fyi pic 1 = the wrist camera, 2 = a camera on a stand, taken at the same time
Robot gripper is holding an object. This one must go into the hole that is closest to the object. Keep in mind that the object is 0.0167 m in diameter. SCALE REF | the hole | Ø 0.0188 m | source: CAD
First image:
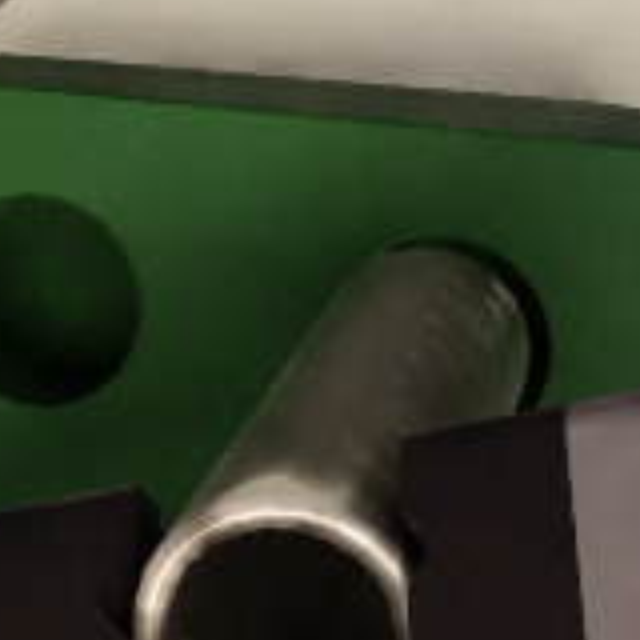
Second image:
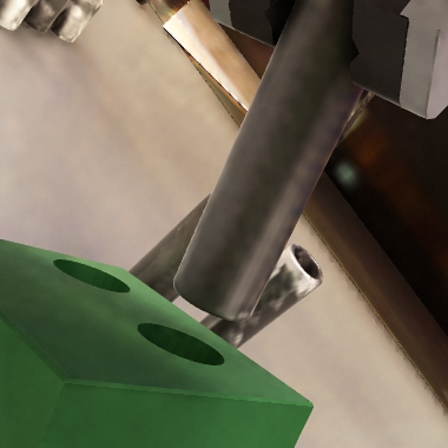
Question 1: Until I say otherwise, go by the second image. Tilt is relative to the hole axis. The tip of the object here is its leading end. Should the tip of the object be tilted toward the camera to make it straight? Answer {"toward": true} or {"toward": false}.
{"toward": true}

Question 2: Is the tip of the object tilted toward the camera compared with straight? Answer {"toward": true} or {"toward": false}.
{"toward": false}

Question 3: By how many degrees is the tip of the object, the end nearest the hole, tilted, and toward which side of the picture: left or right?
2° to the left

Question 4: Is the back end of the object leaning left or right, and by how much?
Right, 2°

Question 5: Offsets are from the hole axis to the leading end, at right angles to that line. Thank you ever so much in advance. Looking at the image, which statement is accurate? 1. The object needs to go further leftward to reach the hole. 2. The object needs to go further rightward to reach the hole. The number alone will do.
1

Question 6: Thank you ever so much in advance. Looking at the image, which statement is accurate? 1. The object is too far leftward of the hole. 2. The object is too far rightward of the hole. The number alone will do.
2

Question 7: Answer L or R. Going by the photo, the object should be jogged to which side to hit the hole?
L
